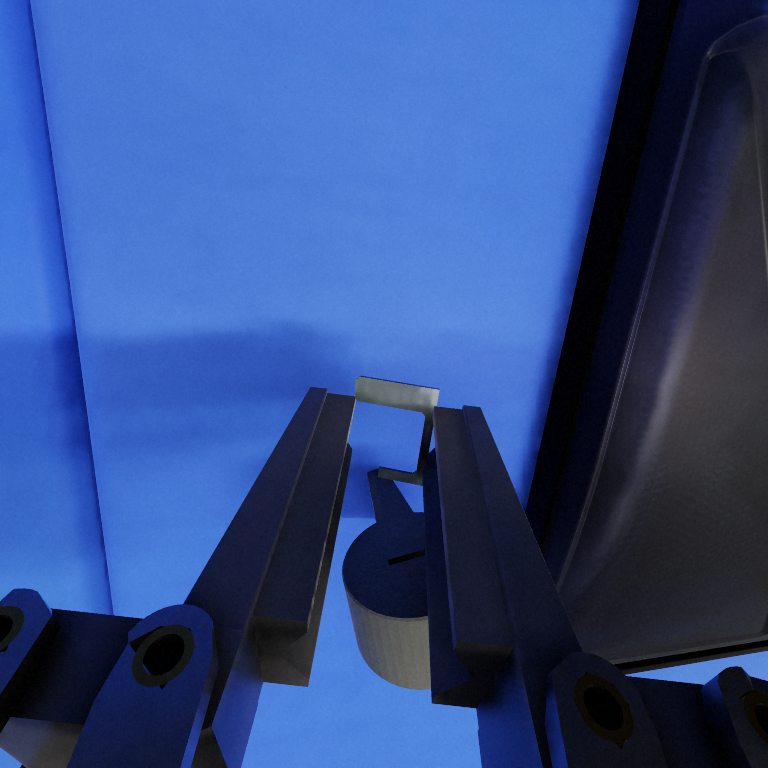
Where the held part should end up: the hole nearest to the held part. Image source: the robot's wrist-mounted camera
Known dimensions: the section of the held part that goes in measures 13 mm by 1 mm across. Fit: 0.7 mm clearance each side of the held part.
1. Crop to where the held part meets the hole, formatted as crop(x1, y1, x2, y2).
crop(230, 370, 530, 670)
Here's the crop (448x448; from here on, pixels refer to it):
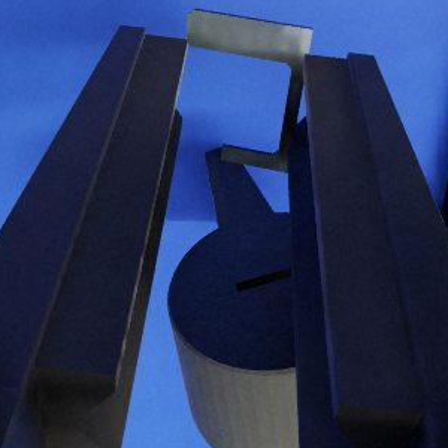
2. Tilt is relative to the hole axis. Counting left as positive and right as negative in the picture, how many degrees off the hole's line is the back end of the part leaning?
-15°
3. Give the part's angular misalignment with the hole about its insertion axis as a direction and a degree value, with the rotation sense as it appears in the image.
clockwise 23 deg
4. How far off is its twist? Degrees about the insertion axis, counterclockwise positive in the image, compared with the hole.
-23
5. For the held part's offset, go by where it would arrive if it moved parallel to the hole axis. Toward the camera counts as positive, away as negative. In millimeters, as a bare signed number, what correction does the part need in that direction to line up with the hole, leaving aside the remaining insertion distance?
1.6
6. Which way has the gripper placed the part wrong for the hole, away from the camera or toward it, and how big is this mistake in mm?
Away from the camera, 1.6 mm.
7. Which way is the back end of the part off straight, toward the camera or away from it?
Toward the camera, by 3°.
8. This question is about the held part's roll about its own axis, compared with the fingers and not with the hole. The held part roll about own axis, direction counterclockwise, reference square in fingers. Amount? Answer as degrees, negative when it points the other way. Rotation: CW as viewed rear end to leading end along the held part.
-8
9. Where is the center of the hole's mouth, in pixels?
[270, 277]
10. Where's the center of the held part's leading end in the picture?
[254, 165]
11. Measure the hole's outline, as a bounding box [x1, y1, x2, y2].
[235, 264, 306, 292]
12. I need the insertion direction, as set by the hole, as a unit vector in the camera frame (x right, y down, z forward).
[0.15, 0.94, 0.30]
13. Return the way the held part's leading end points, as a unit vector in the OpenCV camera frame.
[-0.11, 0.94, 0.33]
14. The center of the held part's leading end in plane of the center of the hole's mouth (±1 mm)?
No
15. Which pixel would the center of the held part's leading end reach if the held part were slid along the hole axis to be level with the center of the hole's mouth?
[270, 272]
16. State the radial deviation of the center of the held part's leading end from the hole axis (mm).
1.6 mm
